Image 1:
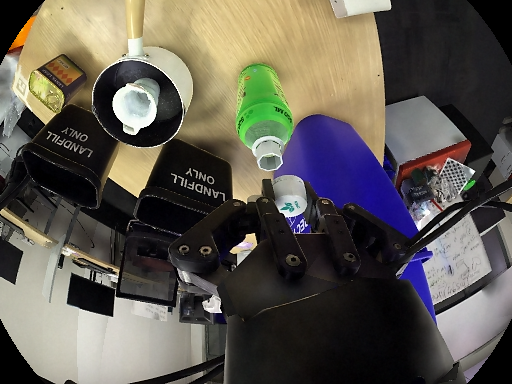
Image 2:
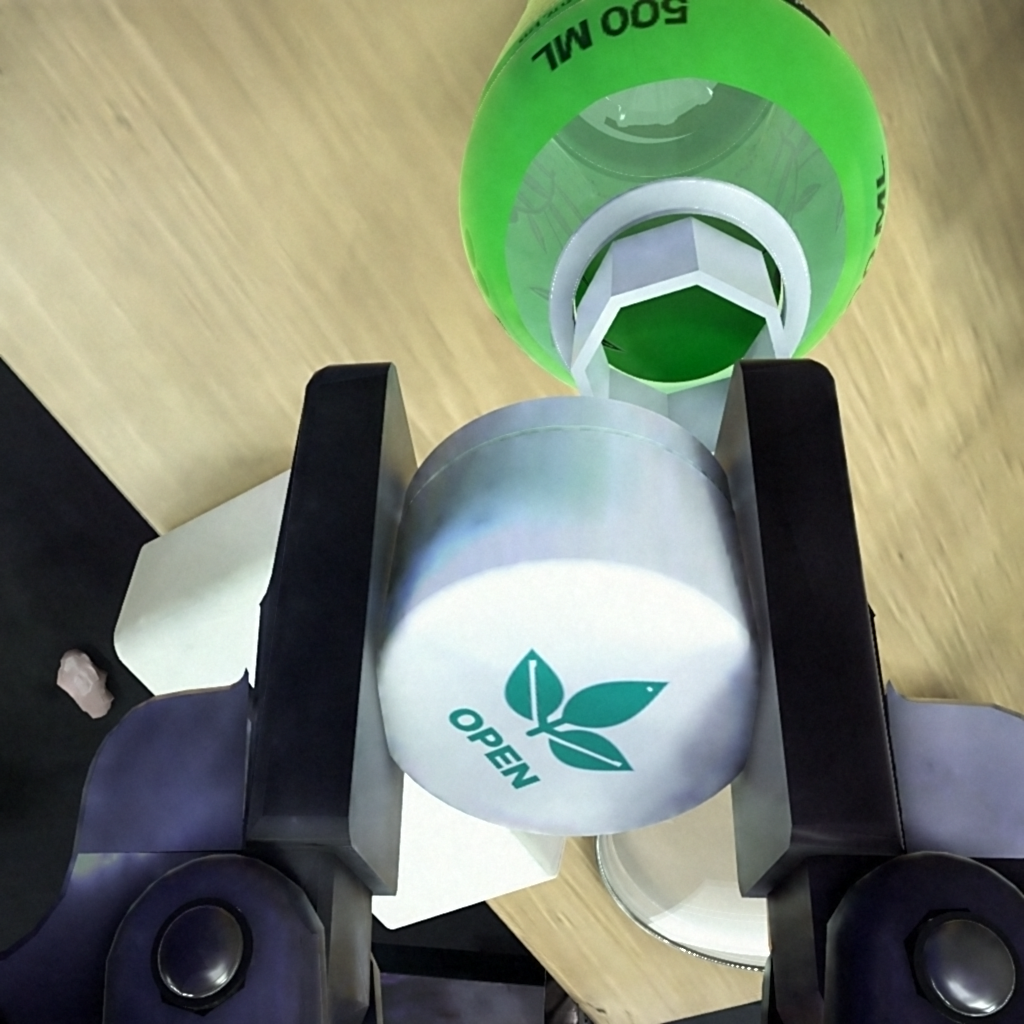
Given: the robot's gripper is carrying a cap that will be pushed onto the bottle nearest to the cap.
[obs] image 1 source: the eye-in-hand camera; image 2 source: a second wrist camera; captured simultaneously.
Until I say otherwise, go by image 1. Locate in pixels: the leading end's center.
(286, 187)

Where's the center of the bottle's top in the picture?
(270, 162)

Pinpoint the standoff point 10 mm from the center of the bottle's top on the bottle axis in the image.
(271, 170)

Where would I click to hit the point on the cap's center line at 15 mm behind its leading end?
(288, 201)

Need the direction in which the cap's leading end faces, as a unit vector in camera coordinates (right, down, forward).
[0.00, -0.76, 0.65]

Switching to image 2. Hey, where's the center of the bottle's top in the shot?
(683, 377)

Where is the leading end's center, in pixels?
(568, 537)

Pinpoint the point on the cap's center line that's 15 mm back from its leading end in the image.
(569, 662)

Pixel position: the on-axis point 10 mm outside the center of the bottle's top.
(687, 422)

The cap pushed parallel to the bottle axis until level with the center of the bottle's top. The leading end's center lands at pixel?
(581, 384)

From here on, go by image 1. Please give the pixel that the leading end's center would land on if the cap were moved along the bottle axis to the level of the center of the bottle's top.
(282, 161)

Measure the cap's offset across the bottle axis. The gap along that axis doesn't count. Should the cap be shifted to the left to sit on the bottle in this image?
Yes

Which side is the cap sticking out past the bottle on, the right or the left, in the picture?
right

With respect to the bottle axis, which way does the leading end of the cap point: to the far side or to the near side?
far side

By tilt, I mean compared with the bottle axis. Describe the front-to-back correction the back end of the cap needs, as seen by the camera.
Leaning away from the camera

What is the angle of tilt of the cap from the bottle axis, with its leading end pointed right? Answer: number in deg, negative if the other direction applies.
2

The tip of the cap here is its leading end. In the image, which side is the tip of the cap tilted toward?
Right

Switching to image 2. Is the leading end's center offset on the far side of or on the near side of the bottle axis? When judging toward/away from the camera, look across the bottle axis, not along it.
far side

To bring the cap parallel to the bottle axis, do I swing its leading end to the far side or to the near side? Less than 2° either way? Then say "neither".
far side

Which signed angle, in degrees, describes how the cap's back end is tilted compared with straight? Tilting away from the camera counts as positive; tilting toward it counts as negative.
+5°
